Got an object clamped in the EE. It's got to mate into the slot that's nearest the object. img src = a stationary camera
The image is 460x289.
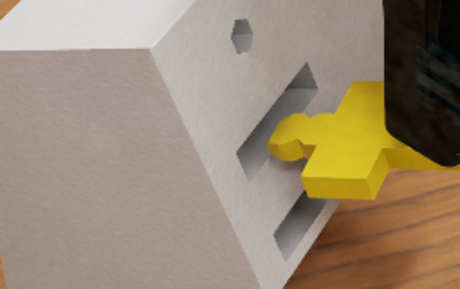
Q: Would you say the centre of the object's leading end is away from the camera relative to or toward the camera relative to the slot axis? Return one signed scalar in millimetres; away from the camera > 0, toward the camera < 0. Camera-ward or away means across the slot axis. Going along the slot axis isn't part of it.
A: -5.7
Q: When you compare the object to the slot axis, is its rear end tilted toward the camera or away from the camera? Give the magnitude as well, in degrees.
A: away, 6 degrees
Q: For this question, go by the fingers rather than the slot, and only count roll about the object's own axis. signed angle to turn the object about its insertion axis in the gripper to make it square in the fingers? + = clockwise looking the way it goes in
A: +7°
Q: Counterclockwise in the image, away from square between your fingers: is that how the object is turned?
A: Yes
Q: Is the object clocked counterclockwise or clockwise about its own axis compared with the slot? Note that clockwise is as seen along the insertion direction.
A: counterclockwise
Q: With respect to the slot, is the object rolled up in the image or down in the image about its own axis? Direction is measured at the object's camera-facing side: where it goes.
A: down
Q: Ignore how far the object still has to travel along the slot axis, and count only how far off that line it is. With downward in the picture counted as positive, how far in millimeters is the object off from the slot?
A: +3.4 mm
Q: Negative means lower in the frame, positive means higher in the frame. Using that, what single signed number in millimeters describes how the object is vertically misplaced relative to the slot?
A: -3.4 mm
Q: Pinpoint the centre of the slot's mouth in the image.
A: [278, 120]
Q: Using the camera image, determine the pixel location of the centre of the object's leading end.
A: [274, 136]
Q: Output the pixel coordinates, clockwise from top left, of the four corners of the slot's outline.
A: [306, 61], [318, 90], [249, 183], [235, 152]
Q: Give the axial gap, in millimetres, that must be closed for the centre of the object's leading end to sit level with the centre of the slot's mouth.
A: 3.1 mm
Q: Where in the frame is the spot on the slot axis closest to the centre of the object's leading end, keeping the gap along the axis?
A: [290, 120]
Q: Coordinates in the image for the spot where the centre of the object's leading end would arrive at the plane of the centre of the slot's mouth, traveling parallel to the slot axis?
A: [262, 136]
